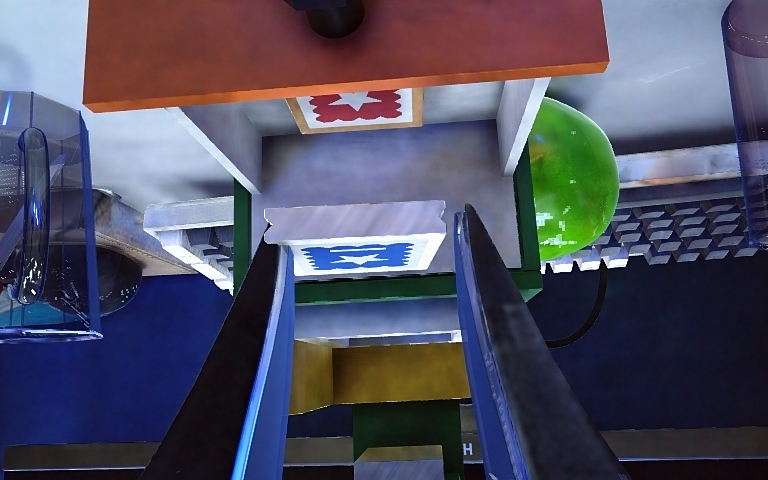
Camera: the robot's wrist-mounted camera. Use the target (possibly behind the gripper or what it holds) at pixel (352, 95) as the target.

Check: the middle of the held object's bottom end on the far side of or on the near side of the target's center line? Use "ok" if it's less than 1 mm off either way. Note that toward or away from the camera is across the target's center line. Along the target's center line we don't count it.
Near side
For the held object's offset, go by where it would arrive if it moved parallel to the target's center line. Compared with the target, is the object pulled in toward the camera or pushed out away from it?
Pulled in
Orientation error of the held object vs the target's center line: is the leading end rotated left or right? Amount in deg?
0 degrees
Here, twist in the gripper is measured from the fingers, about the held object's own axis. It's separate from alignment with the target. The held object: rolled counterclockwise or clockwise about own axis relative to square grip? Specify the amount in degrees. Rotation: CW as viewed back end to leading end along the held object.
Clockwise, 1 degree
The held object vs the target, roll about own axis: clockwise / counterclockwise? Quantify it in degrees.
Clockwise, 3 degrees
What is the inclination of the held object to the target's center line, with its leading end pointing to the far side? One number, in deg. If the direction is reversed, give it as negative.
-1
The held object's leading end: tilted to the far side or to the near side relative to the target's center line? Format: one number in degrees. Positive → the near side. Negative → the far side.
1
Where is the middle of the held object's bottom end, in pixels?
(357, 229)
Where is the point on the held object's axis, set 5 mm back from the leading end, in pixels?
(359, 253)
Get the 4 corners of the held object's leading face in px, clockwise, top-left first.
(263, 208), (445, 199), (425, 244), (294, 251)
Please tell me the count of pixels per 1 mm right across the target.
4.5
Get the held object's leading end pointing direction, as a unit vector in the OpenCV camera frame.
[-0.05, -0.98, 0.20]
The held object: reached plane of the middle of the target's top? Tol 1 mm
No
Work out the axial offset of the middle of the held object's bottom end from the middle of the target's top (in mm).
32.2 mm
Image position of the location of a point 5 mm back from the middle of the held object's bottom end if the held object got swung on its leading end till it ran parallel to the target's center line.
(358, 253)
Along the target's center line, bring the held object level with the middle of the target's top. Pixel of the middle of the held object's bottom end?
(352, 85)
